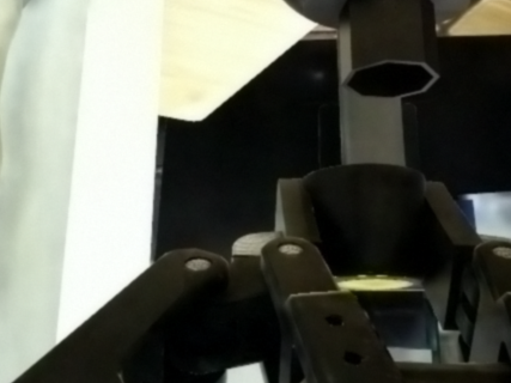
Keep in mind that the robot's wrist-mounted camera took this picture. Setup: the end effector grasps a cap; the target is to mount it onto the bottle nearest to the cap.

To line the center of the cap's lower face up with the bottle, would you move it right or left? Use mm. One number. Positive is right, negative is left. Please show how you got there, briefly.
Leading end at (361,181), bottle at (389,80)
Gap along the axis ≈ 28.7 mm
Pushed straight on, it lands at (357,80)
Its miss has a component of 32.1 px left
Scale that way ≈ 3.72 px/mm
Offset = 32.1 / 3.72 = 8.6 mm
Answer: 8.6
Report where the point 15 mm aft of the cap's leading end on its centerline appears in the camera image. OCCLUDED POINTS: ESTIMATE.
(364,238)
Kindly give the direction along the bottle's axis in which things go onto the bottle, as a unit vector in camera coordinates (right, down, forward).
[0.01, -0.95, 0.31]
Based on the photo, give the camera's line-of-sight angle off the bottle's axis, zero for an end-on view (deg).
66
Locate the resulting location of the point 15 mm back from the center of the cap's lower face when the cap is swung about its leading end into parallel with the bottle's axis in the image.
(364,238)
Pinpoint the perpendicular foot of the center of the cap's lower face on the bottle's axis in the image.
(395,181)
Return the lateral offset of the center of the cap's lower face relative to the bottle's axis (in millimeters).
8.8
